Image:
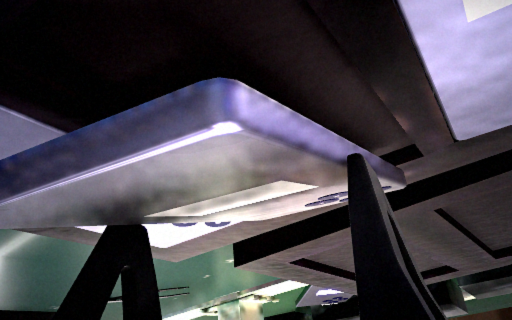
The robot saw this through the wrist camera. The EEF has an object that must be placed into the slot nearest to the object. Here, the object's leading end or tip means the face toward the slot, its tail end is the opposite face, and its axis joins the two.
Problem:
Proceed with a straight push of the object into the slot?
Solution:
No. Tilt the object's tail end 3° to the left and 15° nearer to the camera, pivoting on its leading end. Roll it 4° anticlockwise, as seen from its tail end. Move the object 6.8 mm to the right and 4.7 mm further from the camera. Then guide it straight in.

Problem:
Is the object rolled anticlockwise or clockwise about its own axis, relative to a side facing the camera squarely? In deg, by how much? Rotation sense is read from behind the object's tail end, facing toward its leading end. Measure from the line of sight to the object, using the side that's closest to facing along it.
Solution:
26° anticlockwise

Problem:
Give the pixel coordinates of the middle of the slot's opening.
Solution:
[263, 116]

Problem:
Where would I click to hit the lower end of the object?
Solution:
[250, 176]

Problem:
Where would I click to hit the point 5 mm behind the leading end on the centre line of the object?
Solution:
[253, 191]

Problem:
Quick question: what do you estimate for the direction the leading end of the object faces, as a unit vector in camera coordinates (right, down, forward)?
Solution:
[-0.18, -0.96, 0.20]

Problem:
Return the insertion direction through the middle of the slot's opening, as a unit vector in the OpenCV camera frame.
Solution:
[-0.11, -0.88, 0.46]

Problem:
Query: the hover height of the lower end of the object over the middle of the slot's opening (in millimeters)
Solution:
25.2

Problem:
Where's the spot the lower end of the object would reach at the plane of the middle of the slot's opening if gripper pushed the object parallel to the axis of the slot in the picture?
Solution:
[243, 112]

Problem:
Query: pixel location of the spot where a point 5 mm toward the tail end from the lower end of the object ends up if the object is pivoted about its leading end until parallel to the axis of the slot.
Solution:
[252, 190]
